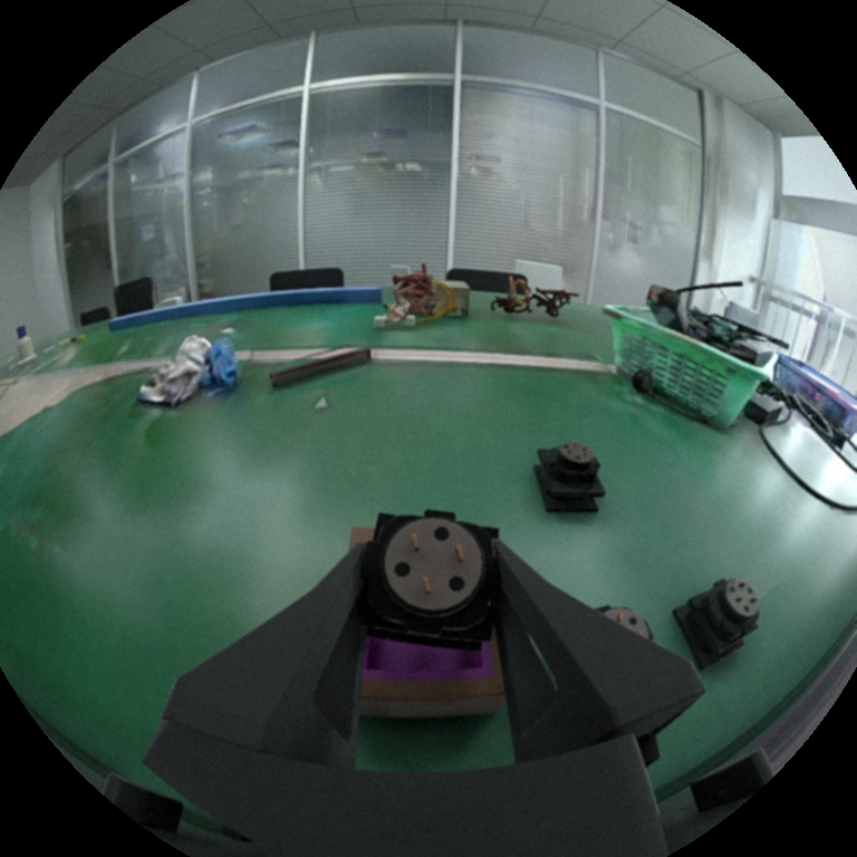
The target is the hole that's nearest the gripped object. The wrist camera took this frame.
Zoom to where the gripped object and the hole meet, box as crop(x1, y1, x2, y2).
crop(290, 440, 610, 760)
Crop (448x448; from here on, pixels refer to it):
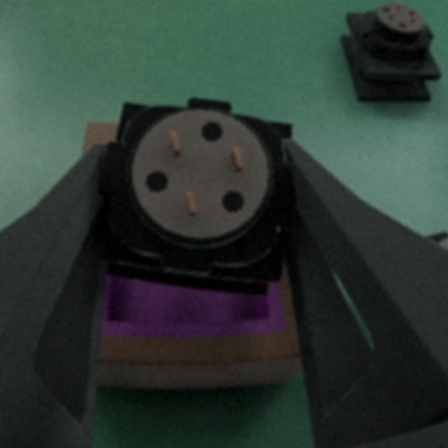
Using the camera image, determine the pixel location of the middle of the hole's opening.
x=183, y=248
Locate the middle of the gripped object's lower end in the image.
x=195, y=206
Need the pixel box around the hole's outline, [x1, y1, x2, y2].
[99, 181, 269, 320]
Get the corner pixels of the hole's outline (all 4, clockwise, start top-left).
x=112, y=181, x=250, y=182, x=269, y=318, x=99, y=320
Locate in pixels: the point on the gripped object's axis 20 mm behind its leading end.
x=197, y=189
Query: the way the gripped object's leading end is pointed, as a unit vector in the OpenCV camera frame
[-0.03, 0.61, 0.79]
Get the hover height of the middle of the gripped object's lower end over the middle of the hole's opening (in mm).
17.7
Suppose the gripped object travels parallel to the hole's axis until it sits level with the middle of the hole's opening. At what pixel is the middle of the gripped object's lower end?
x=192, y=237
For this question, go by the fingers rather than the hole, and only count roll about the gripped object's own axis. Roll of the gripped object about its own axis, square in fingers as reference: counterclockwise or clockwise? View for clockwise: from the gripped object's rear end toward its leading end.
clockwise
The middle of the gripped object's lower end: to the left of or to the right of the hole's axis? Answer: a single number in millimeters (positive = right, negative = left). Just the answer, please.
2.5
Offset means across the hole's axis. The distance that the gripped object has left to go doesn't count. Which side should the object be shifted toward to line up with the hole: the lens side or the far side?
the lens side
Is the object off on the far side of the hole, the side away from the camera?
Yes
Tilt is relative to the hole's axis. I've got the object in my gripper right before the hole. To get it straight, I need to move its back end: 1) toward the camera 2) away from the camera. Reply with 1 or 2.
2
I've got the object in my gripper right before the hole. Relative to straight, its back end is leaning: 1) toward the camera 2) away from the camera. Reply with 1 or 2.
1
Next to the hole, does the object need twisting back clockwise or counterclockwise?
counterclockwise
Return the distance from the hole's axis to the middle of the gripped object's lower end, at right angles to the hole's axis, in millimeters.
4.4
